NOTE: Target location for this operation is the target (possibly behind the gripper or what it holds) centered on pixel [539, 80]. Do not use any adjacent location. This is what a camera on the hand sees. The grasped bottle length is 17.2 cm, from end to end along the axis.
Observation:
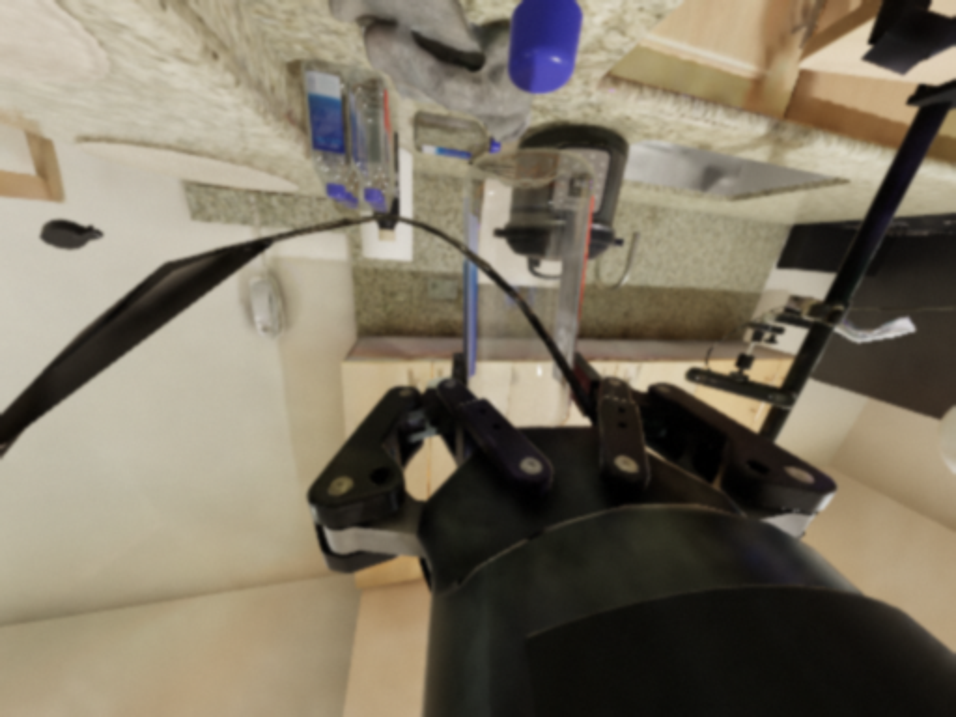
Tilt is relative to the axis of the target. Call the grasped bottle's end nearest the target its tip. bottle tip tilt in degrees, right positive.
-4
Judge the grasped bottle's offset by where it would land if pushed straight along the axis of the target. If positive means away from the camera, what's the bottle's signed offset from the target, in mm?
-4.1 mm
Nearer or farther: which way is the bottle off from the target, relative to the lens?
Nearer
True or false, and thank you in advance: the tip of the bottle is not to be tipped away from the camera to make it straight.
True
